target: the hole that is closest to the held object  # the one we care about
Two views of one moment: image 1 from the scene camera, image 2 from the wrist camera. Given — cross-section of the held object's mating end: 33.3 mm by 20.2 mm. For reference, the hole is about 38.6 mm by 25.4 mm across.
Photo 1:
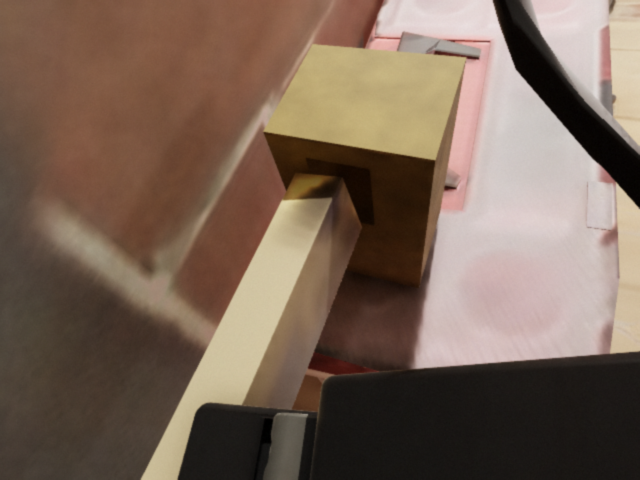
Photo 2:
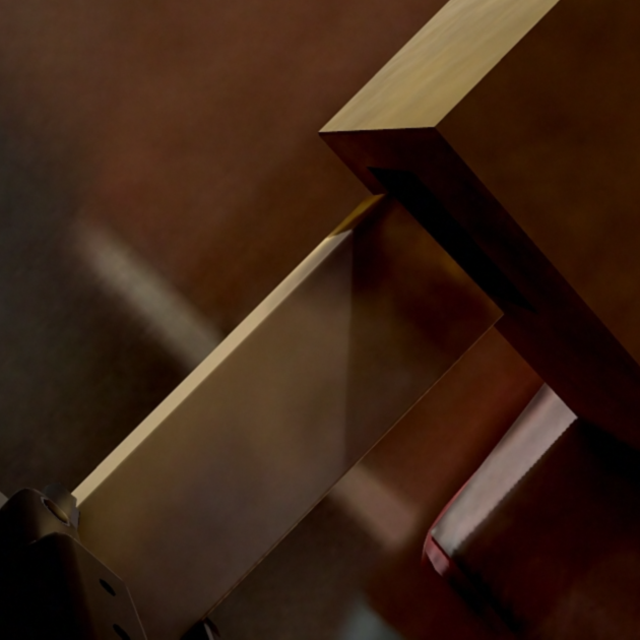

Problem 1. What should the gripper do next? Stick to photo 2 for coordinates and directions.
Roll the held object 9.7° clockwise, as seen from its rear end. Shift the held object 4.4 mm to the near side. Then guide it straight in.
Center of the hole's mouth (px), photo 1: [342, 194]
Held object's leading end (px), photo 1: [331, 201]
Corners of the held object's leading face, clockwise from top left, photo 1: [295, 172], [342, 176], [363, 227], [322, 221]
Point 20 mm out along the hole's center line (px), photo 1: [325, 234]
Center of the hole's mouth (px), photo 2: [448, 236]
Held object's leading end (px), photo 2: [432, 250]
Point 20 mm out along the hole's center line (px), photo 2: [379, 306]
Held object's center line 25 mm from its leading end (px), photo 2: [348, 335]
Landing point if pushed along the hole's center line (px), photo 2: [444, 239]
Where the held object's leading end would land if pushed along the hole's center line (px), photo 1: [333, 194]
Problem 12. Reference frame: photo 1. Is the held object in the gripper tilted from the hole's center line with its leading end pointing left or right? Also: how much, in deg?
0.8° right
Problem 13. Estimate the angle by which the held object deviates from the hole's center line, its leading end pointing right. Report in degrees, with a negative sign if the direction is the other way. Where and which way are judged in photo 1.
0.8
